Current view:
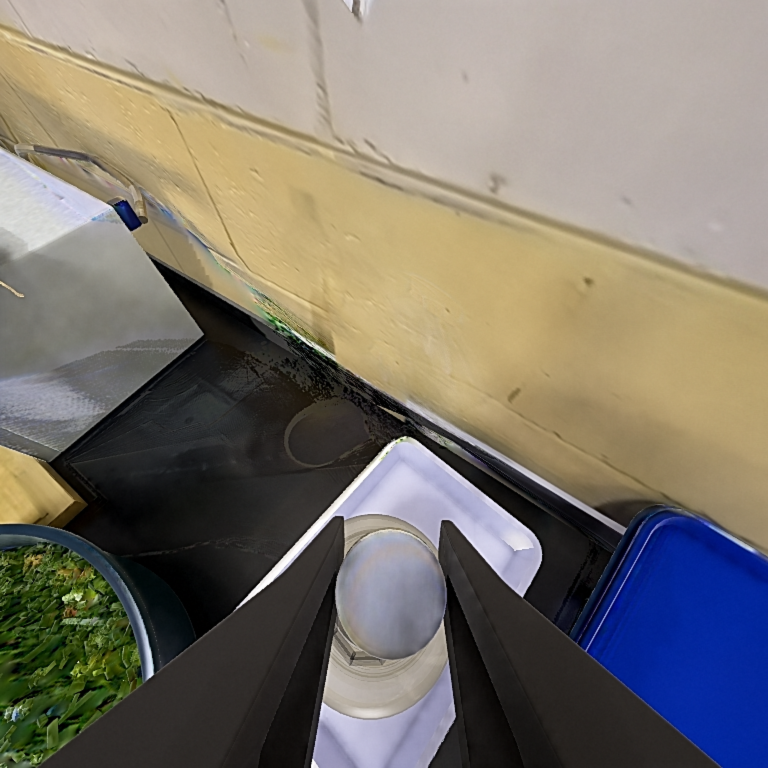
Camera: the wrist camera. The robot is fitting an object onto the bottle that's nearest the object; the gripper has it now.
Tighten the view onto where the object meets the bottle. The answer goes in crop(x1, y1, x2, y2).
crop(220, 470, 480, 730)
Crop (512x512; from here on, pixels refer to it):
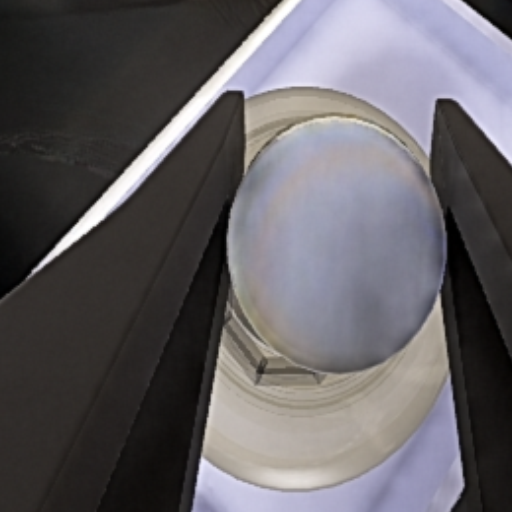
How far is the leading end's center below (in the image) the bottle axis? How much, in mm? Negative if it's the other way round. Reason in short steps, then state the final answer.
Leading end at [335, 225], bottle at [288, 290]
Gap along the axis ≈ 8.3 mm
Pushed straight on, it lands at [334, 225]
Its miss has a component of 65.3 px toward the top of the picture
Scale that way ≈ 7.21 px/mm
Offset = 65.3 / 7.21 = 9.1 mm
Answer: -9.1
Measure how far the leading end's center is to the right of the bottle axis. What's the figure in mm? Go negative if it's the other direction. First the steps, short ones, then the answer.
Leading end at [335, 225], bottle at [288, 290]
Gap along the axis ≈ 8.3 mm
Pushed straight on, it lands at [334, 225]
Its miss has a component of 45.3 px to the right
Scale that way ≈ 6.04 px/mm
Offset = 45.3 / 6.04 = 7.5 mm
Answer: 7.5
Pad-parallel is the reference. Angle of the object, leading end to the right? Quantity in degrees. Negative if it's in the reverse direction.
0
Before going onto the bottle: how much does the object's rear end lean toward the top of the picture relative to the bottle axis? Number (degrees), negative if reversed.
-4
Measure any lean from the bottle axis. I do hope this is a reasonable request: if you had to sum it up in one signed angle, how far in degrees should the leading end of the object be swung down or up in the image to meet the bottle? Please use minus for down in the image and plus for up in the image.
-4°
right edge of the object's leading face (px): [439, 225]
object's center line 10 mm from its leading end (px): [336, 231]
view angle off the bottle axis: 5°
